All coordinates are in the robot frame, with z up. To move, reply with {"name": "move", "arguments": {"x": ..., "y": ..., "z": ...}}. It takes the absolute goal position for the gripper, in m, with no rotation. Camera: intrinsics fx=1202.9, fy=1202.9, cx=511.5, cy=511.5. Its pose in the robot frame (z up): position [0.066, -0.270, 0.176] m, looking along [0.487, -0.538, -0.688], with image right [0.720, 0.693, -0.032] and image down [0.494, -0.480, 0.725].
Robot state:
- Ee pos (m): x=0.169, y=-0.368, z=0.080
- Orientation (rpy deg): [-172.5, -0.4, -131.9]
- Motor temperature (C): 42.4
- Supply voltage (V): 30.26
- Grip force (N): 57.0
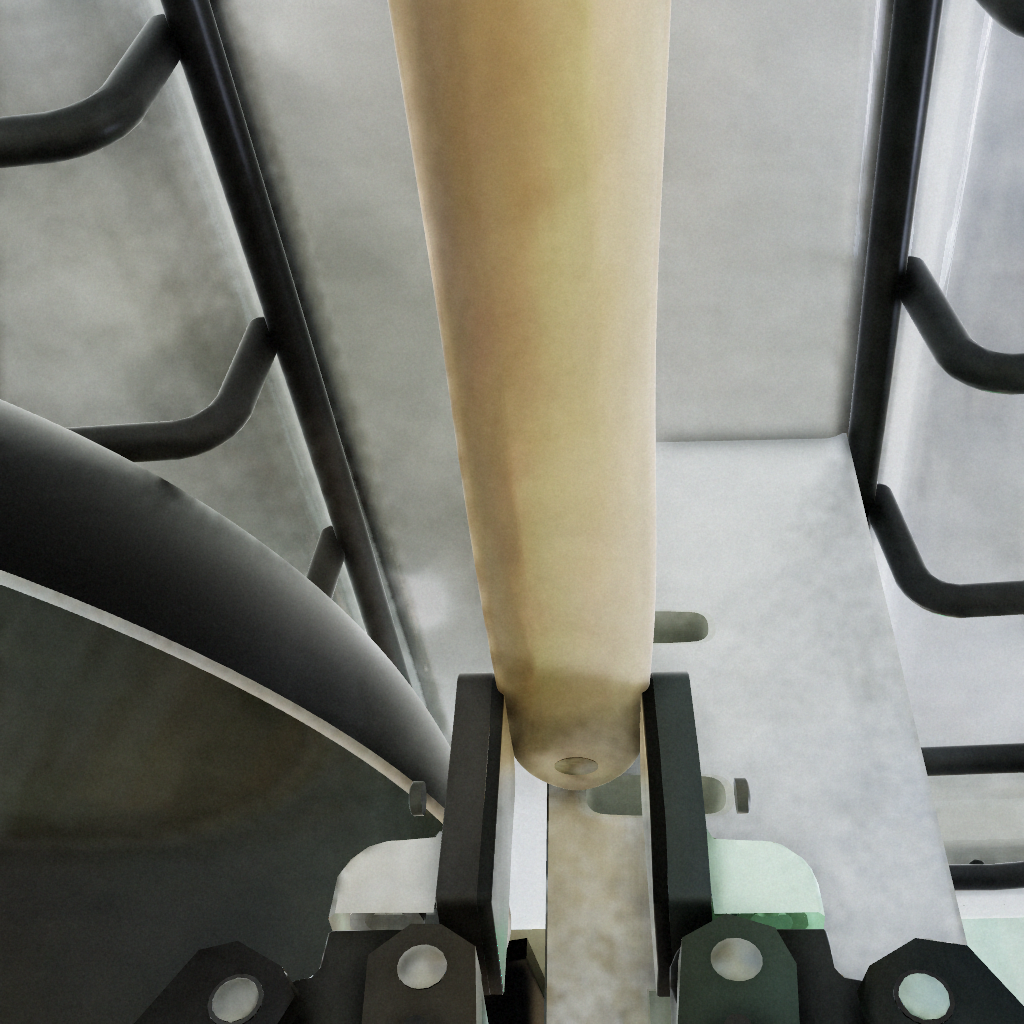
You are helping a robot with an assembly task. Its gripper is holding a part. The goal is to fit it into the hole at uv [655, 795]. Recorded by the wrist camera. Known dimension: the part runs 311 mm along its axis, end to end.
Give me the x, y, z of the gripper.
x=0.169, y=-0.368, z=0.080
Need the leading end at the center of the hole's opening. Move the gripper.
{"name": "move", "arguments": {"x": 0.179, "y": -0.362, "z": 0.082}}
